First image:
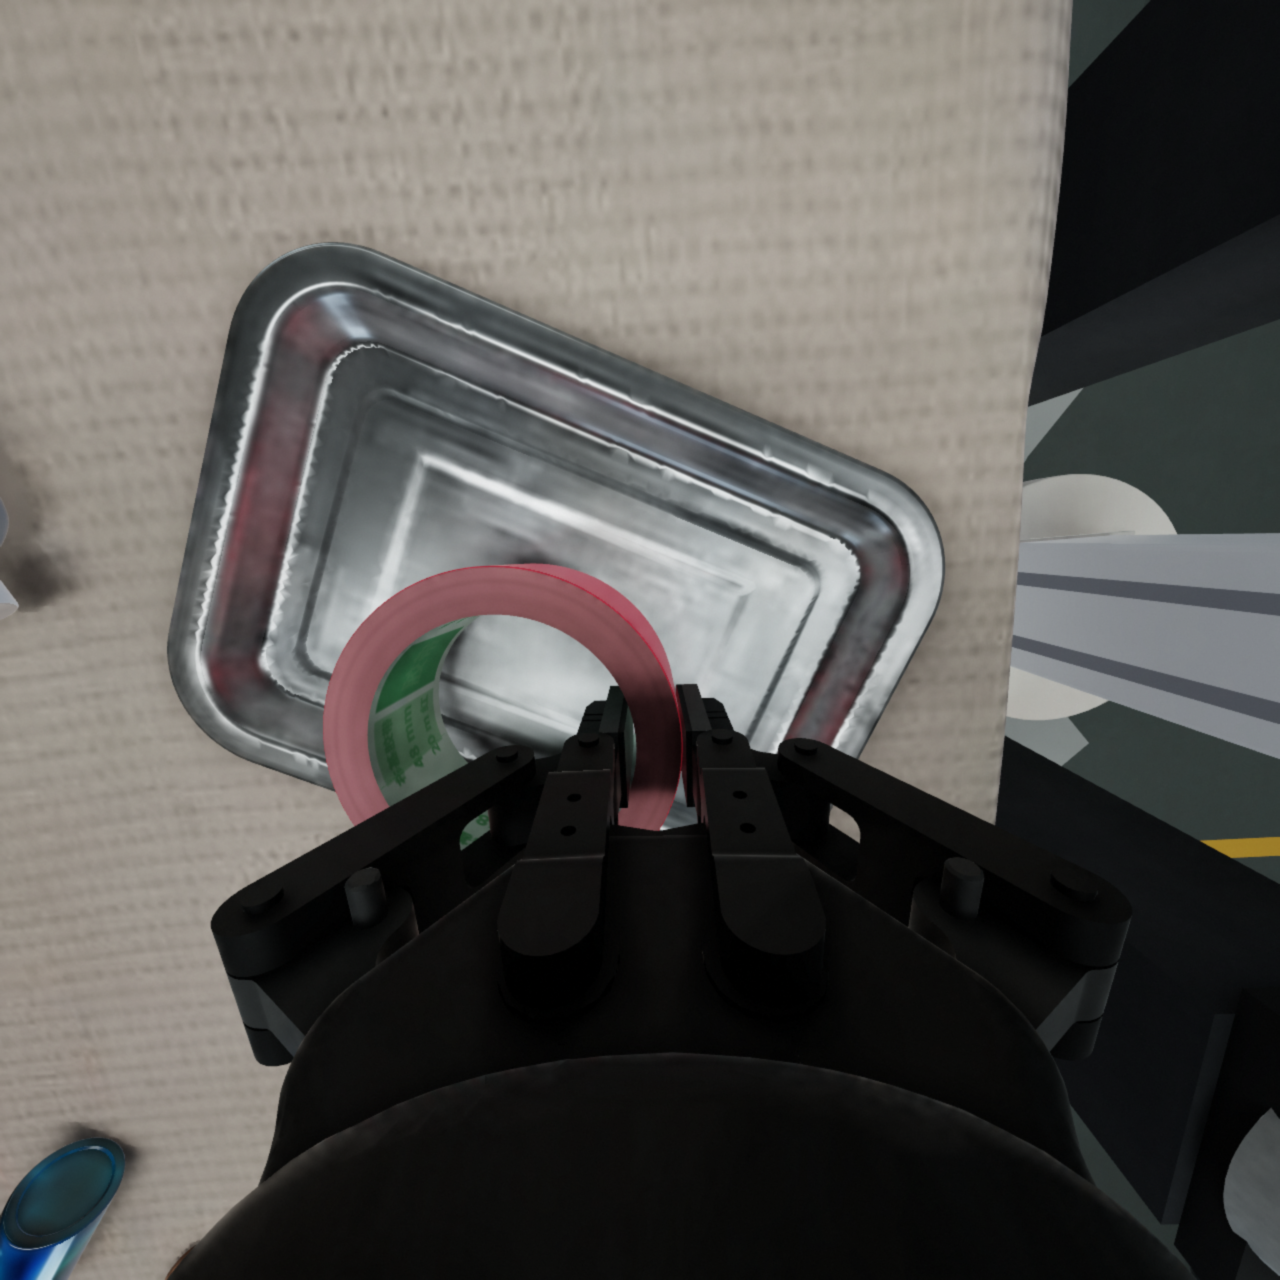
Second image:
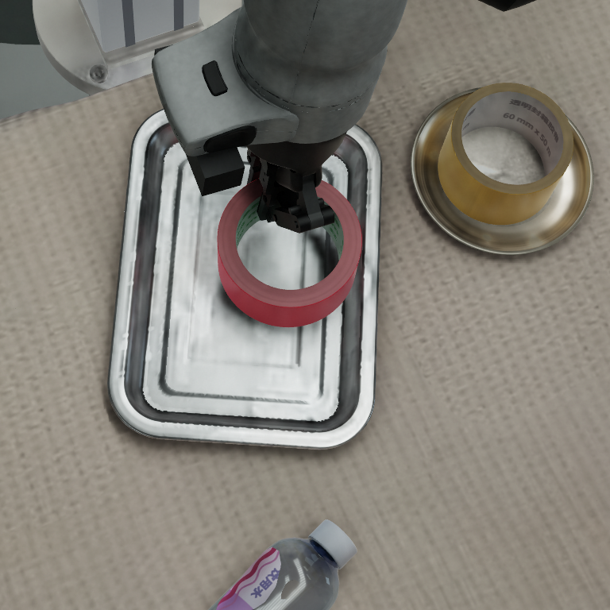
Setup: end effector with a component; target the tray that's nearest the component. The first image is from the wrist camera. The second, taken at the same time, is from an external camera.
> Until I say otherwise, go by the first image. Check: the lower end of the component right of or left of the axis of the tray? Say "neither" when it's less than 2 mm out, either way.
left
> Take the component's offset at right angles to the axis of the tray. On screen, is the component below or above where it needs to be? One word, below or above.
below
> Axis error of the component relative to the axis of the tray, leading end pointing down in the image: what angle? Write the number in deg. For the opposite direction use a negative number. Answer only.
2
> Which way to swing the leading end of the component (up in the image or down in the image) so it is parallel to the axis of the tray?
up
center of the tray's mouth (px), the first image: (545, 627)
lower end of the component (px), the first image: (539, 700)
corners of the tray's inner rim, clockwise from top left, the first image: (282, 253), (941, 536), (746, 911), (184, 710)
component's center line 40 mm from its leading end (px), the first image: (507, 740)
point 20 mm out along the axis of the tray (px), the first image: (533, 638)
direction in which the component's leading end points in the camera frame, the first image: [0.02, -0.17, 0.99]
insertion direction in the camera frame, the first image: [0.01, -0.20, 0.98]
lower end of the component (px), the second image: (287, 261)
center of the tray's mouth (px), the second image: (250, 269)
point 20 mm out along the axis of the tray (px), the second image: (251, 259)
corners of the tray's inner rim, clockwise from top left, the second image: (150, 115), (367, 133), (356, 434), (121, 418)
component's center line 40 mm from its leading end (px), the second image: (289, 241)
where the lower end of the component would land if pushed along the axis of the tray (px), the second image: (287, 262)
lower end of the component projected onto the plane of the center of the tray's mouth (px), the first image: (540, 698)
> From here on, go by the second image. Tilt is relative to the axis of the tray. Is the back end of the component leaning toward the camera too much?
Yes
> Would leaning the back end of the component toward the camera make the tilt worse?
Yes
